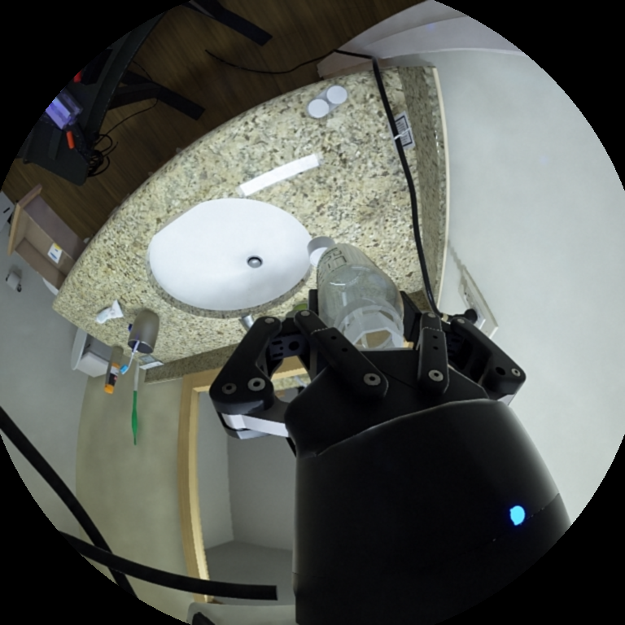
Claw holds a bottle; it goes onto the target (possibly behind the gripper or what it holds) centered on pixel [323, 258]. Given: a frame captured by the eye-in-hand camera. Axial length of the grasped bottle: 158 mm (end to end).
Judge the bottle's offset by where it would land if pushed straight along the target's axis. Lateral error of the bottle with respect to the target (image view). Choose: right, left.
Right
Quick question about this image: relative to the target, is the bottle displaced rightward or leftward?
It's displaced rightward.
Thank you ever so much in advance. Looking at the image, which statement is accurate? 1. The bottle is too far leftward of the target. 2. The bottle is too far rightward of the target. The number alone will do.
2
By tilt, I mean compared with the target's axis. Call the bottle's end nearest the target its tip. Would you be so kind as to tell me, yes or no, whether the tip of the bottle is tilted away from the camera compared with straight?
Yes
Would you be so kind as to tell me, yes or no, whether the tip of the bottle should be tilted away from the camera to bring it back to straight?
No
